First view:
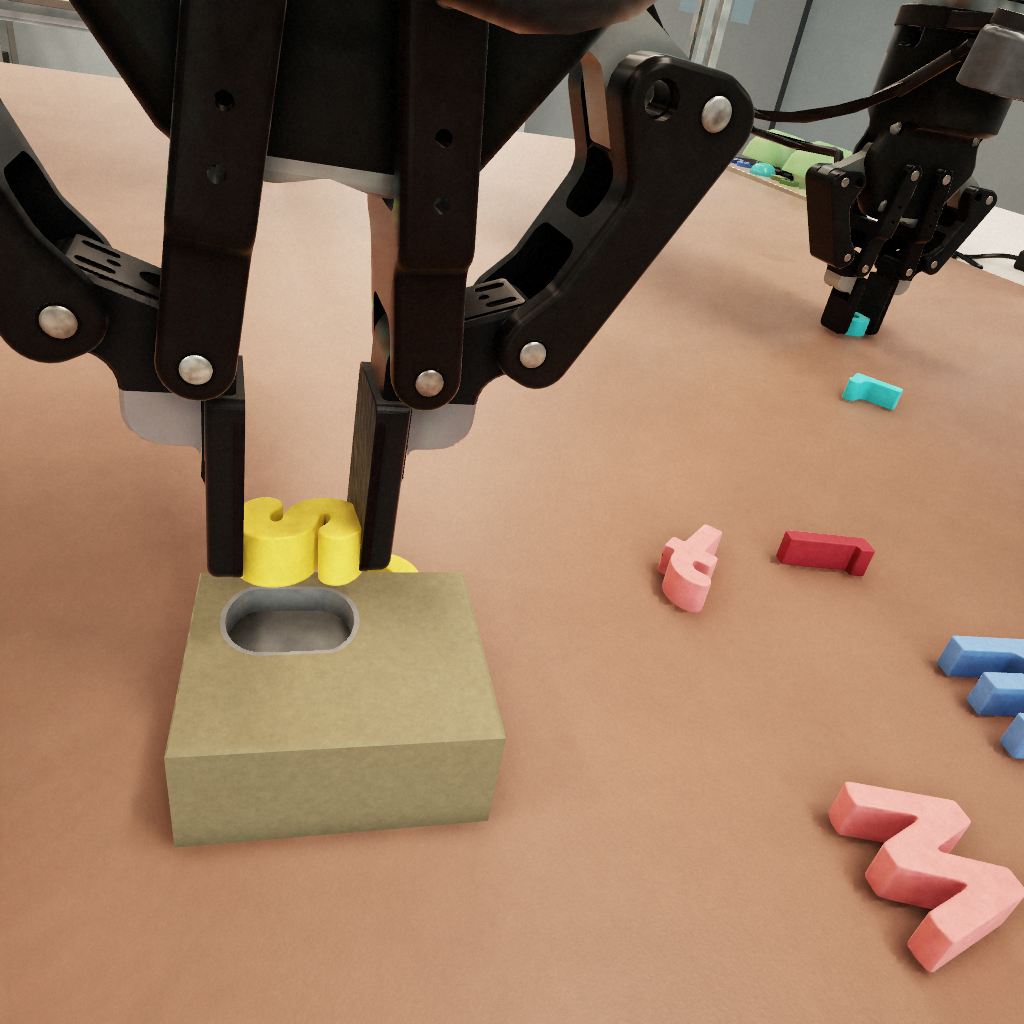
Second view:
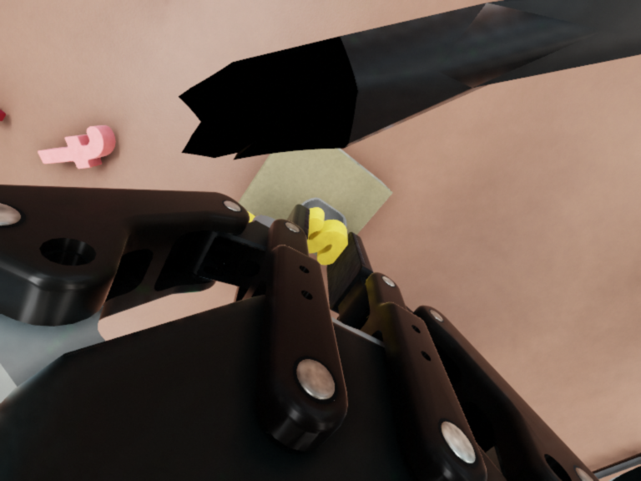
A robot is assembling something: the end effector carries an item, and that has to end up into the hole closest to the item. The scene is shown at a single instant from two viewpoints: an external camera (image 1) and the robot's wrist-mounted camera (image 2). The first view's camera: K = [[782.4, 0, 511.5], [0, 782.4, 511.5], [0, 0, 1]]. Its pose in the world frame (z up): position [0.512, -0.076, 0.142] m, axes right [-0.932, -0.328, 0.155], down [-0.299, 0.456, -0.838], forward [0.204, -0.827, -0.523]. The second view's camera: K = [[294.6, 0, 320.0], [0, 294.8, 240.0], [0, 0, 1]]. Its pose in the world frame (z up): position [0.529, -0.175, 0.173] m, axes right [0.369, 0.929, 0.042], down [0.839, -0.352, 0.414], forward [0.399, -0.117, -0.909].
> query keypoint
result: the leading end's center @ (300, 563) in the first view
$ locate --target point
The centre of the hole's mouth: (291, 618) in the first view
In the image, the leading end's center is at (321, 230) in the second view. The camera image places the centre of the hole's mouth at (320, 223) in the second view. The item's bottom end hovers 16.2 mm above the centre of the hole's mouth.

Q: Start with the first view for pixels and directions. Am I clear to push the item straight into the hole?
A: Not yet. Swing the item's tail end 8° toward the camera, pivoting on its leading end. Move the item 1.7 mm left and 2.0 mm away from the camera. Then guide it straight in.
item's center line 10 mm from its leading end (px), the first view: (300, 519)
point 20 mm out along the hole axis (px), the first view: (291, 543)
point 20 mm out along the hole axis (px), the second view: (321, 239)
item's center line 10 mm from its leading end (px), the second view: (320, 241)
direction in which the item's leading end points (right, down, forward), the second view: [0.04, -0.52, 0.85]
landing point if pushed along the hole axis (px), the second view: (319, 219)
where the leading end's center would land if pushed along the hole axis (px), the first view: (299, 624)
